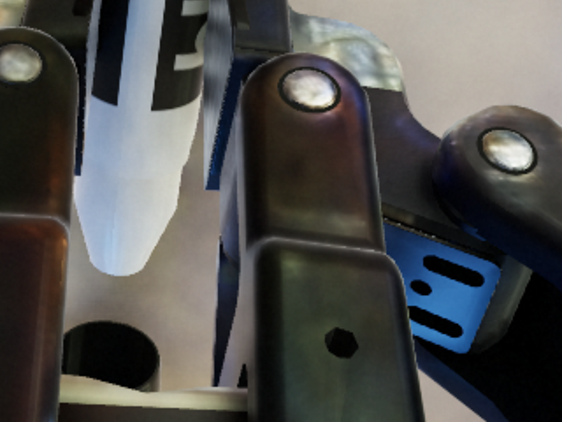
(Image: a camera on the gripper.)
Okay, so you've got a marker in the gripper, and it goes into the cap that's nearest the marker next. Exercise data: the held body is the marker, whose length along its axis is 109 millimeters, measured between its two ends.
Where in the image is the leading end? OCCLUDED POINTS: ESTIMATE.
[117, 257]
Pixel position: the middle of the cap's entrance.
[107, 356]
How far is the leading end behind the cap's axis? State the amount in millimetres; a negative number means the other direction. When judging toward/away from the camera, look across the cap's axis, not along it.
+2
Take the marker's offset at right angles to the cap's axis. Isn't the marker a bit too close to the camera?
No
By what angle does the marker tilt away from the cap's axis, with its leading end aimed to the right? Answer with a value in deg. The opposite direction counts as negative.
-0.5
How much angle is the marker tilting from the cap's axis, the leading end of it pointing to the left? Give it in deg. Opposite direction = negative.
+0.5
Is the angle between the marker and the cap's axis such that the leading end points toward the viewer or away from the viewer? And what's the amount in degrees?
away, 0.6°
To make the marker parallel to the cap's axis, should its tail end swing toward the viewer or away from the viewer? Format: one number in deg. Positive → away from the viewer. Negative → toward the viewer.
+0.6
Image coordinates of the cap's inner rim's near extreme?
[103, 392]
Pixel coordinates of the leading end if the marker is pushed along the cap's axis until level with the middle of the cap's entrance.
[107, 348]
